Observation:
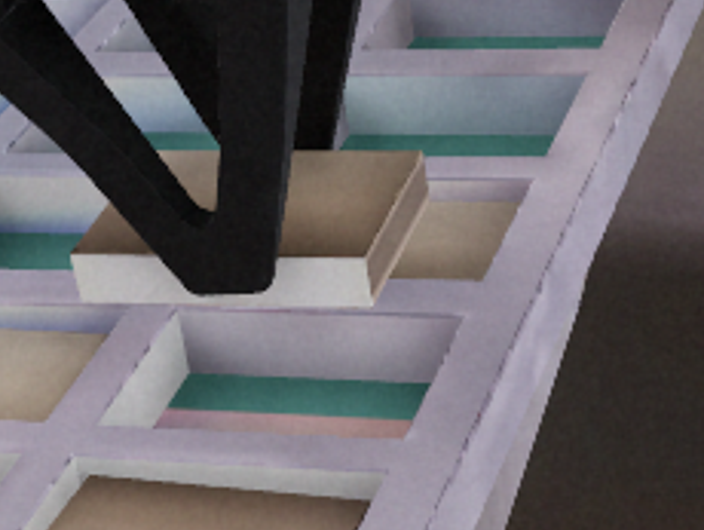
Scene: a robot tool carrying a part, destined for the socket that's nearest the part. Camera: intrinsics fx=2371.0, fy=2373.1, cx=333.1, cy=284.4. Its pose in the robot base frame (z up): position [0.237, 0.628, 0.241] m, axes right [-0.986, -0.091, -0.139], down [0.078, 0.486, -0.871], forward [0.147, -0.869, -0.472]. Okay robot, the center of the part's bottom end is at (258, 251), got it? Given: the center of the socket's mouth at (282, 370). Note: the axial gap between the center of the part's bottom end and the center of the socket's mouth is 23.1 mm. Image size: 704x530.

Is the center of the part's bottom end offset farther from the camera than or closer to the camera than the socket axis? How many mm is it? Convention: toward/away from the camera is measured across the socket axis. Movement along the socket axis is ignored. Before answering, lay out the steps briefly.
Bottom at (258, 251), socket at (282, 370)
Gap along the axis ≈ 23.1 mm
Pushed straight in, it lands at (278, 365)
Its miss has a component of 5.6 px farther from the camera
Scale that way ≈ 2.81 px/mm
Offset = 5.6 / 2.81 = 2.0 mm
Final answer: 2.0 mm farther
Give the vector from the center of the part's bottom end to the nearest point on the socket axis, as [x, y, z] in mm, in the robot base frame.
[-0.9, 1.8, 0.0]
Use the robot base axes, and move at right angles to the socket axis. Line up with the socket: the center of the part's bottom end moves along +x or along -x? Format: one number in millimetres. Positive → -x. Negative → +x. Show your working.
Move right ≈ 0.6 mm, along [-0.98, -0.20, 0.00]
Move farther from the camera ≈ -2.0 mm, along [0.20, -0.98, 0.00]
x: 0.6 × -0.98 + -2.0 × 0.2 = -1.0 mm
Final answer: 1.0
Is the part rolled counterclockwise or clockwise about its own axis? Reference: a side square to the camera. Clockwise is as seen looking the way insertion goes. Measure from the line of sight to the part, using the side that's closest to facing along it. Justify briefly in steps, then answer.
Across its bottom, its midline runs from (120, 249) to (402, 252)
Square to the camera, that would run from (109, 279) to (406, 222)
So it's rolled about 24° clockwise
Final answer: clockwise
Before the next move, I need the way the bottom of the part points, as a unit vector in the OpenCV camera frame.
[0.15, 0.86, 0.48]
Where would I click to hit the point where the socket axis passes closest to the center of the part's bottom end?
(262, 255)
